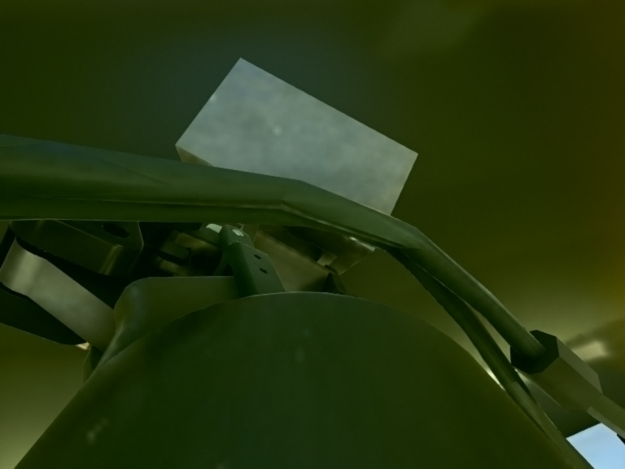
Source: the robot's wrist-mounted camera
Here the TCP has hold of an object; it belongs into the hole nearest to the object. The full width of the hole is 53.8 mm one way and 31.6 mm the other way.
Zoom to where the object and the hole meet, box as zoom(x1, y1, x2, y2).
zoom(150, 30, 430, 310)
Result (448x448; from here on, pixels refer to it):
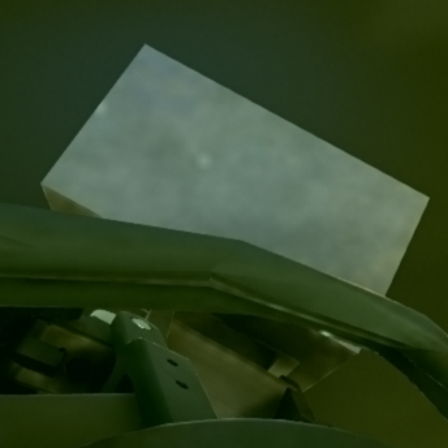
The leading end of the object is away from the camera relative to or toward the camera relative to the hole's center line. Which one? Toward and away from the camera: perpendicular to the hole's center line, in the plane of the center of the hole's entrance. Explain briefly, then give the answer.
Leading end at (222, 357), hole at (205, 329)
Gap along the axis ≈ 10.3 mm
Pushed straight in, it lands at (237, 330)
Its miss has a component of 14.5 px toward the camera
Scale that way ≈ 0.82 px/mm
Offset = 14.5 / 0.82 = 17.7 mm
Answer: Toward
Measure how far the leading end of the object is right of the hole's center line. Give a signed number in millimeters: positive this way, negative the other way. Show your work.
Leading end at (222, 357), hole at (205, 329)
Gap along the axis ≈ 10.3 mm
Pushed straight in, it lands at (237, 330)
Its miss has a component of 28.9 px right
Scale that way ≈ 2.96 px/mm
Offset = 28.9 / 2.96 = 9.8 mm
Answer: 9.8
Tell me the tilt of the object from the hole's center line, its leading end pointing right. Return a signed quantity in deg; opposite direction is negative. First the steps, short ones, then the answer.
Leading end at (222, 357)
10 mm back along its center line: (208, 384)
If it were straight, that would be at (208, 385)
The difference has a component of 0.4 px right
At about 3.21 px/mm, that's 0.4 / 3.21 = 0.1 mm
Its tail end leans asin(0.1 / 10) = 1° that way, so its leading end points left
Answer: -1
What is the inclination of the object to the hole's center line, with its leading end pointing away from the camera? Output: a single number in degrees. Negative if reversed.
4
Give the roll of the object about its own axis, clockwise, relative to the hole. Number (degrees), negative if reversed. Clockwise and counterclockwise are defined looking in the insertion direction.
11
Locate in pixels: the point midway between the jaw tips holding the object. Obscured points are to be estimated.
(212, 368)
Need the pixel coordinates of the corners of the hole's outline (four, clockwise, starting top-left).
(135, 276), (281, 355), (265, 373), (140, 306)
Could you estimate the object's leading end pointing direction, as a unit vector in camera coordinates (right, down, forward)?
[0.42, -0.83, 0.38]
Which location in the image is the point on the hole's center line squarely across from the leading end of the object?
(191, 353)
